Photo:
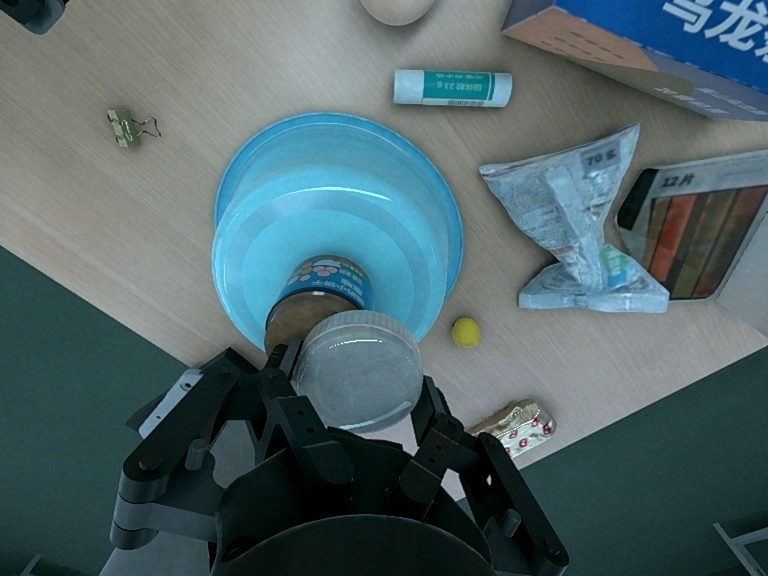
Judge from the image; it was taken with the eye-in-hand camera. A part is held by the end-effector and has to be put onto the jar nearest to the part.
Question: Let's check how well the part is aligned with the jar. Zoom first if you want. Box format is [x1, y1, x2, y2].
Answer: [160, 220, 490, 550]
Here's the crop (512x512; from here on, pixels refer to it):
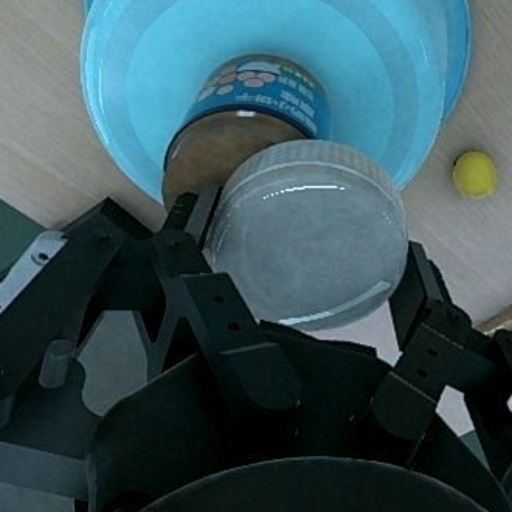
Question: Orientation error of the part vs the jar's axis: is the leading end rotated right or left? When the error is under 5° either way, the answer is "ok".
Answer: ok
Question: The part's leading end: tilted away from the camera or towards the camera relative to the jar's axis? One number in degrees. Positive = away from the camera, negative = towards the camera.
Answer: 5
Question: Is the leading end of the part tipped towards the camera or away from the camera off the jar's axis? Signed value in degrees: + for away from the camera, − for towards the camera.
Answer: 5
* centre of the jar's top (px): [241, 200]
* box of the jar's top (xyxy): [161, 134, 319, 257]
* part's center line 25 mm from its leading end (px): [308, 265]
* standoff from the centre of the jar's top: 8.9 mm
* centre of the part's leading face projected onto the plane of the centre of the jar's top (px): [313, 204]
